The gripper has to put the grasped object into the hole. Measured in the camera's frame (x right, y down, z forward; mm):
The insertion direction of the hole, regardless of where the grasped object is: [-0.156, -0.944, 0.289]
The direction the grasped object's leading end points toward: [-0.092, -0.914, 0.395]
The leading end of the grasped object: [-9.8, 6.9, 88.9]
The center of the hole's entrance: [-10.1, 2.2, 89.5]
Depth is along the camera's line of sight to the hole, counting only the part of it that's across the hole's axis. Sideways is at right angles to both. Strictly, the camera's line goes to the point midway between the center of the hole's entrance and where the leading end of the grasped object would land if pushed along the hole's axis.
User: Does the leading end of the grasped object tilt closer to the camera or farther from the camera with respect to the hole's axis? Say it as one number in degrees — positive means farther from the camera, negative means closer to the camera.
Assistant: 6.1
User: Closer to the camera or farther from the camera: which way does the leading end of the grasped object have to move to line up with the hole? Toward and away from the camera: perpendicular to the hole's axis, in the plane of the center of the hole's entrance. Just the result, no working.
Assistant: closer
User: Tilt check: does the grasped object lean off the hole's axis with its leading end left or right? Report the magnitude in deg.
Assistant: right, 4.1°
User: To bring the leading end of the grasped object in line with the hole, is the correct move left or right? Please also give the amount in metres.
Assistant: 0.000 m
